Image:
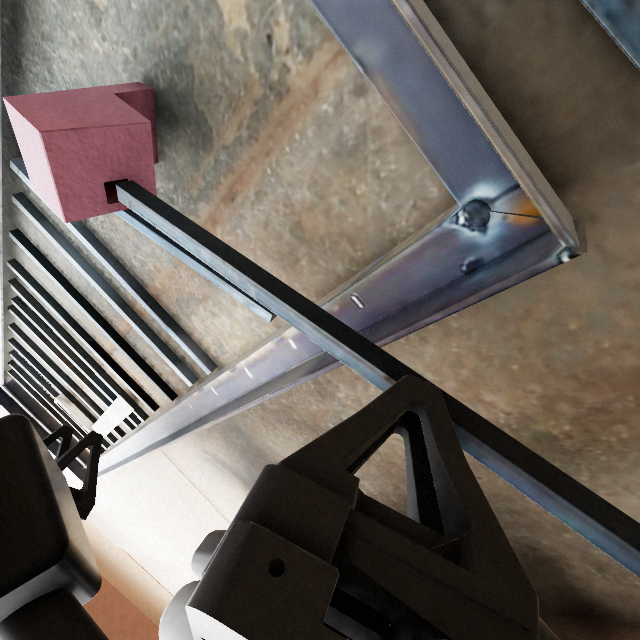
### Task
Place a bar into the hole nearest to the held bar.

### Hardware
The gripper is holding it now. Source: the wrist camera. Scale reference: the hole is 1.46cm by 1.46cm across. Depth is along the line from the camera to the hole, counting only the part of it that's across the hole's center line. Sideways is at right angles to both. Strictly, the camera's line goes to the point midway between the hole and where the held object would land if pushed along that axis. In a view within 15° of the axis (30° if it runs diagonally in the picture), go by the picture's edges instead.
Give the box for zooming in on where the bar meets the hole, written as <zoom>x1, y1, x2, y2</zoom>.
<zoom>90, 140, 190, 240</zoom>
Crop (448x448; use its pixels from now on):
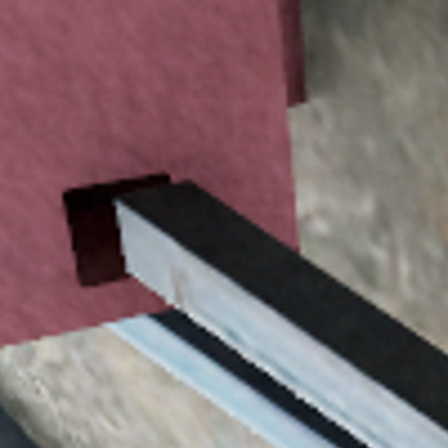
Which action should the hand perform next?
Swing the bar's rear end 5° down in the image, pivoting on its leading end. Shift the bar 3.6 mm down in the image and 2.6 mm away from the camera. Then slide it straight in.
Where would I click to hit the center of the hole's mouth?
[125, 230]
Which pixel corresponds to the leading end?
[158, 225]
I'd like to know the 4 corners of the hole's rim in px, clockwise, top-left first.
[61, 190], [170, 171], [183, 267], [79, 289]
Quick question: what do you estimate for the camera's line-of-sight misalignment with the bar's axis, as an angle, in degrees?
37°
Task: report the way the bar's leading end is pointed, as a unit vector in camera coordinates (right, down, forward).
[-0.77, -0.53, 0.35]
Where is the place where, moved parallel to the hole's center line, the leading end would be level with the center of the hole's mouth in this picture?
[130, 200]
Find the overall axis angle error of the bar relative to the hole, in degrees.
5°
